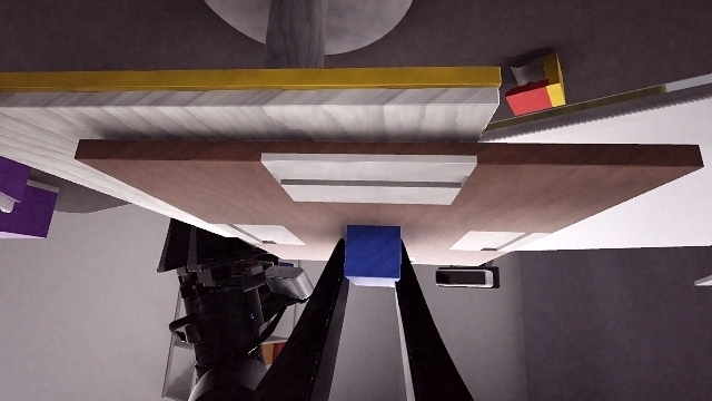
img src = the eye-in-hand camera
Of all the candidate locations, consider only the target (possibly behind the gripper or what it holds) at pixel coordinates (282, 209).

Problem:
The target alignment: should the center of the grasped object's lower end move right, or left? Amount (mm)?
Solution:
left, 33.0 mm
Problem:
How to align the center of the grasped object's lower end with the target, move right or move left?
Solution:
left
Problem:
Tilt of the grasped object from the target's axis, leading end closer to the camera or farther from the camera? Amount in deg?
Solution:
farther, 2°
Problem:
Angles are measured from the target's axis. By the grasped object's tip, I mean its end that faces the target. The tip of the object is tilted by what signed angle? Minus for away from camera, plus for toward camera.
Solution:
-2°
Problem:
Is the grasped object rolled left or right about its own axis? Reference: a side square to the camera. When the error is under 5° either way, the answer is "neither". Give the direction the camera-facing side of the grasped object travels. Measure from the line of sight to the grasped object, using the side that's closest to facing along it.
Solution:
neither
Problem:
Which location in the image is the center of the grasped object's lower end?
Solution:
[375, 227]
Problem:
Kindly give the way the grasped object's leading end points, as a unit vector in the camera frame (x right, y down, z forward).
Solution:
[0.04, -0.96, 0.28]
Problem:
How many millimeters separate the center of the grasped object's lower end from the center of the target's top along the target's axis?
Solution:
4.2 mm
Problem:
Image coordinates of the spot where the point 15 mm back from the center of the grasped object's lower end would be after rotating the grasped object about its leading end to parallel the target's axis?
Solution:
[374, 270]
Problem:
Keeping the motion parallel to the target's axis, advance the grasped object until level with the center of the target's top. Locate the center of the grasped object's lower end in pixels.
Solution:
[375, 216]
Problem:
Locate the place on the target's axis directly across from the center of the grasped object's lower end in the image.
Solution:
[281, 221]
